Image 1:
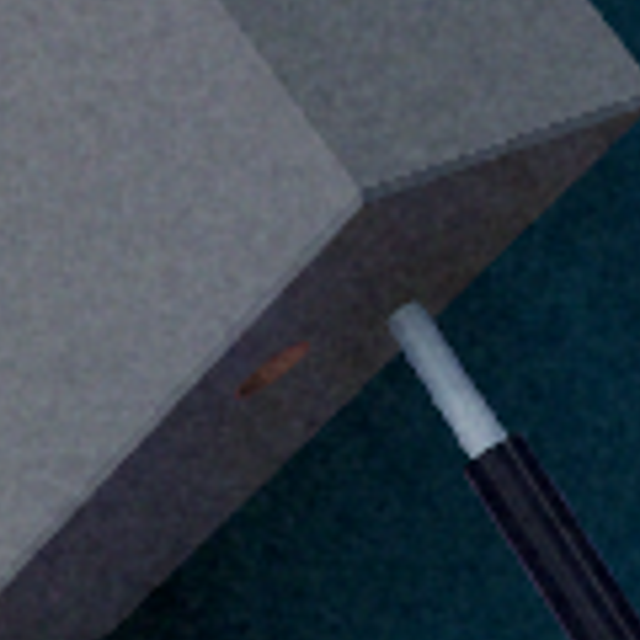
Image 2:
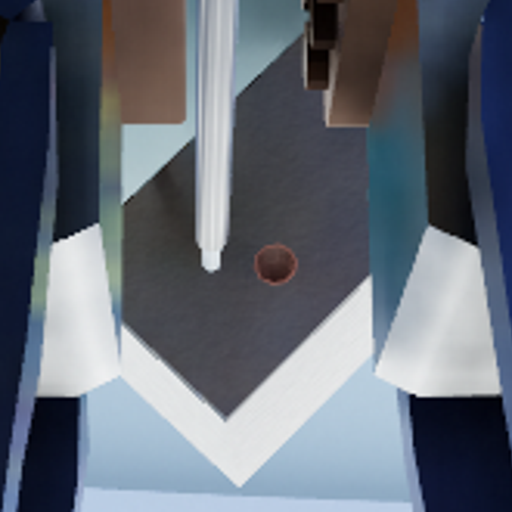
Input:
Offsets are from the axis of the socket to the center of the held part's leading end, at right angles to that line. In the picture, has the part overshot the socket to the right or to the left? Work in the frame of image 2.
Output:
It has overshot to the left.
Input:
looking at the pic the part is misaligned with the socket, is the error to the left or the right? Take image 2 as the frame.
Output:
to the left
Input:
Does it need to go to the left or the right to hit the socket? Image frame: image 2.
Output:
right
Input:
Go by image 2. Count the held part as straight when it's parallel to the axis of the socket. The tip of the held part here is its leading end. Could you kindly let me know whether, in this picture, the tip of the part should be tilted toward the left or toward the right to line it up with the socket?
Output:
The tip should be tilted toward the right.
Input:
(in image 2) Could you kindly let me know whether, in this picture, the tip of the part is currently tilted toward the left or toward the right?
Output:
The tip is tilted toward the left.
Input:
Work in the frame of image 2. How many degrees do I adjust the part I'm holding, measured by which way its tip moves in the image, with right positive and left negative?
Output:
4°
